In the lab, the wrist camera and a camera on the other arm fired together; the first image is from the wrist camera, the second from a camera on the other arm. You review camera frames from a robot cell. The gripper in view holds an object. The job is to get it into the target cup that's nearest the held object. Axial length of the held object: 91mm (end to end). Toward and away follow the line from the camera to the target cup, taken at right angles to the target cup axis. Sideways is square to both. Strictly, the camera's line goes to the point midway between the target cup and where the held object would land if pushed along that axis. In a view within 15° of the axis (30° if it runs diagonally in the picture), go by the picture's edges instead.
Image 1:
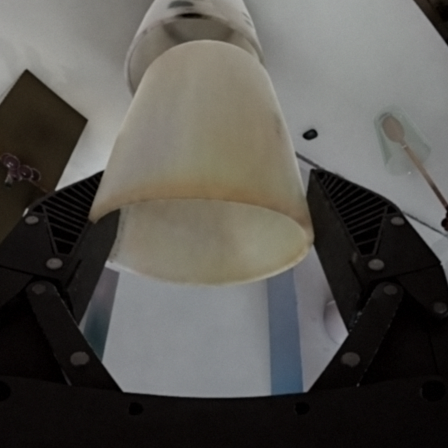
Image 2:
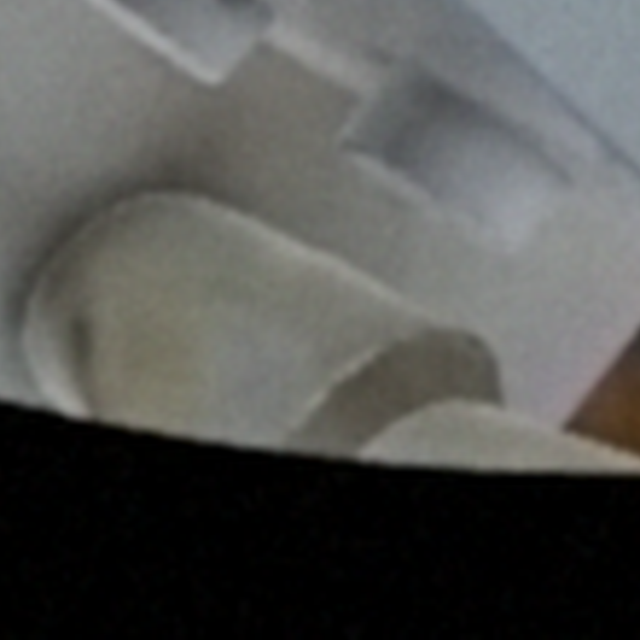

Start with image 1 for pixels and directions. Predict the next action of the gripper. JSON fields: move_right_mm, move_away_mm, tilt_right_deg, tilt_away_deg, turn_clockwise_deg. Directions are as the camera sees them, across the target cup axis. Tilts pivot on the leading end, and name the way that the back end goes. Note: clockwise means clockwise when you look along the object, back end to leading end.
{"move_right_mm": -6.7, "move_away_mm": 4.0, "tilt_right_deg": 0, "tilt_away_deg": -3, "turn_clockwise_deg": 0}
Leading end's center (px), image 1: [206, 90]
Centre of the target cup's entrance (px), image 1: [194, 79]
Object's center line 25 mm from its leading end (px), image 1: [205, 124]
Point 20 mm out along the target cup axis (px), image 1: [193, 101]
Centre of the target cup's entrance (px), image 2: [384, 466]
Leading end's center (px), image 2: [407, 514]
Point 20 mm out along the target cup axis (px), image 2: [447, 505]
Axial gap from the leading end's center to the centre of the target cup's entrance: 1.49 cm
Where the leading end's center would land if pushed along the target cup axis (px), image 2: [360, 485]
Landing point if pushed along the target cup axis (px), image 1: [207, 74]
